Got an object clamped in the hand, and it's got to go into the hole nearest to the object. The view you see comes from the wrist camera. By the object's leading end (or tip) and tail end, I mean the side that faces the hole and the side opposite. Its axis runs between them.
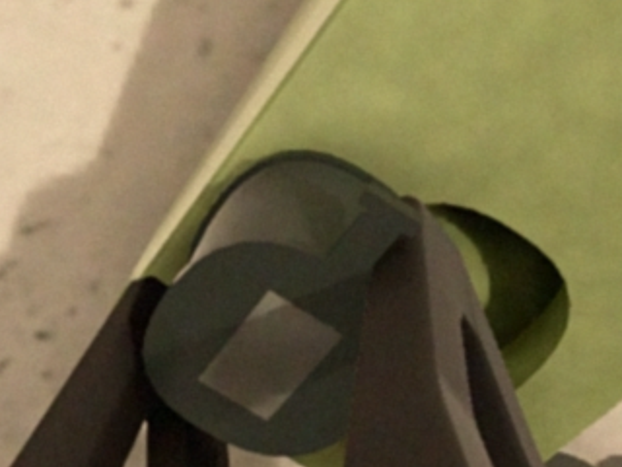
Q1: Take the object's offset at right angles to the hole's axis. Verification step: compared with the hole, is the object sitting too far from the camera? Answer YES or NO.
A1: NO
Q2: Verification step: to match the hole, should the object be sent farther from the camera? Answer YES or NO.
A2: YES
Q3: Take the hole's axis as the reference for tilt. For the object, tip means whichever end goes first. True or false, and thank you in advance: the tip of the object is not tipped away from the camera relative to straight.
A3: True
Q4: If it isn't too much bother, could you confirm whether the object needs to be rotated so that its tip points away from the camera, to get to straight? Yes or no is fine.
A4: Yes
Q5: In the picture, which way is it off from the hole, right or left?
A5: left
